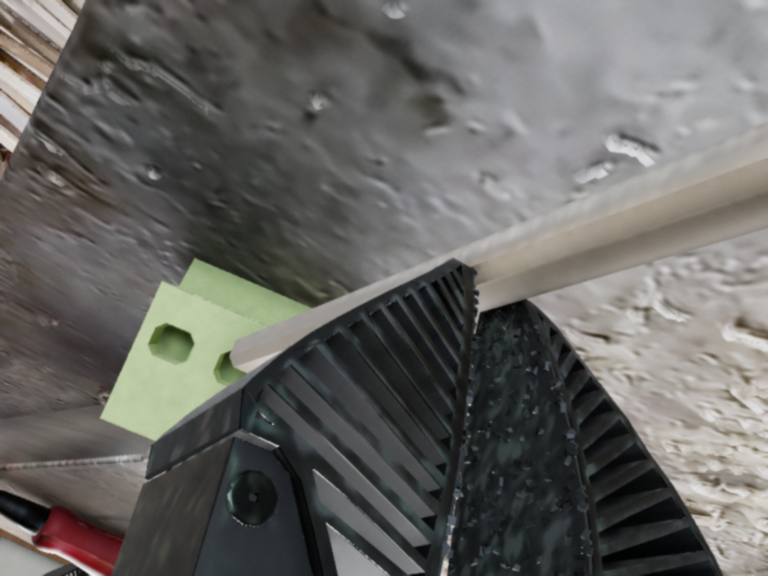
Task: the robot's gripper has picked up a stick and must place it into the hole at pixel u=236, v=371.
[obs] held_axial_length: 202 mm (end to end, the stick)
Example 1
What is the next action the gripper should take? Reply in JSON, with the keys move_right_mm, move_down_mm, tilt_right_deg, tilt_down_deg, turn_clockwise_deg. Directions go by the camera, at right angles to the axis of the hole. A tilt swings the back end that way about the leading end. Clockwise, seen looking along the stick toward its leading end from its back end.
{"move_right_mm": -5.0, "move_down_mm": 4.5, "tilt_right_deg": -24, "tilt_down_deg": 9, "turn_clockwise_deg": 0}
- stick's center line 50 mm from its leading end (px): (339, 325)
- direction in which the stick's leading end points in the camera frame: [-0.50, 0.20, 0.85]
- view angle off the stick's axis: 22 degrees
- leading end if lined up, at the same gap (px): (230, 374)
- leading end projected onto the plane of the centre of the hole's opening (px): (254, 354)
